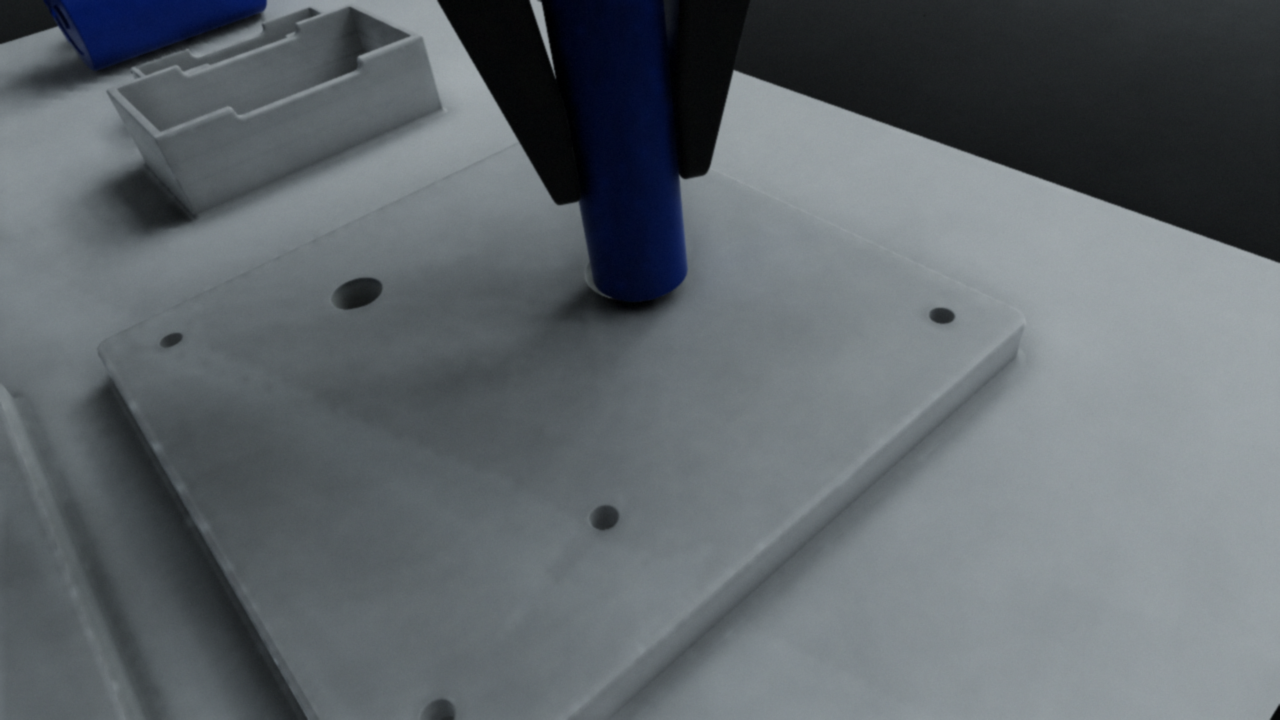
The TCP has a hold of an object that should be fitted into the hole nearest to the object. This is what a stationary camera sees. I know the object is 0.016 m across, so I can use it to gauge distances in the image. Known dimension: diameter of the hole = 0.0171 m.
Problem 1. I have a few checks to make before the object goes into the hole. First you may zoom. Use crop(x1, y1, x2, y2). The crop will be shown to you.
crop(450, 0, 910, 460)
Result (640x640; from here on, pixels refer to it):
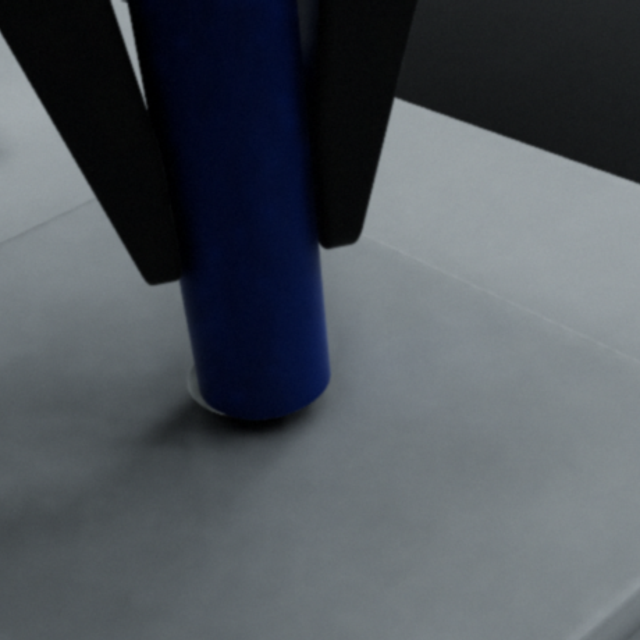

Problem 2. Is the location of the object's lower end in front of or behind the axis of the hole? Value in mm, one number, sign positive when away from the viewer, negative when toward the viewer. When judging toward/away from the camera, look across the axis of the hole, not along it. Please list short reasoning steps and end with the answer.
Lower end at (264, 381), hole at (256, 373)
Gap along the axis ≈ 1.8 mm
Pushed straight in, it lands at (266, 392)
Its miss has a component of 20.6 px toward the viewer
Scale that way ≈ 4.84 px/mm
Offset = 20.6 / 4.84 = 4.3 mm
Final answer: -4.3

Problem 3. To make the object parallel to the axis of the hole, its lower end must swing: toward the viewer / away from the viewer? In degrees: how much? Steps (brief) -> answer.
Lower end at (264, 381)
30 mm back along its center line: (233, 148)
If it were straight, that would be at (235, 149)
The difference has a component of 1.4 px away from the viewer
At about 4.32 px/mm, that's 1.4 / 4.32 = 0.3 mm
Its upper end leans asin(0.3 / 30) = 1° that way, so its lower end points toward the viewer
Final answer: away, 1°

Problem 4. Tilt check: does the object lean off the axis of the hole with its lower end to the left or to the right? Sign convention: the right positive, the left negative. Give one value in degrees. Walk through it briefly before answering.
Lower end at (264, 381)
30 mm back along its center line: (233, 148)
If it were straight, that would be at (235, 149)
The difference has a component of 2.5 px to the left
At about 9.62 px/mm, that's 2.5 / 9.62 = 0.3 mm
Its upper end leans asin(0.3 / 30) = 1° that way, so its lower end points to the right
Final answer: 1
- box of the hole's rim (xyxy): [189, 333, 325, 416]
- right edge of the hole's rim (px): (325, 364)
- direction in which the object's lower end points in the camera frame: [0.11, 0.74, 0.66]
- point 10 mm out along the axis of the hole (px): (247, 305)
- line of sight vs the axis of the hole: 54°
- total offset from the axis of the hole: 4.4 mm
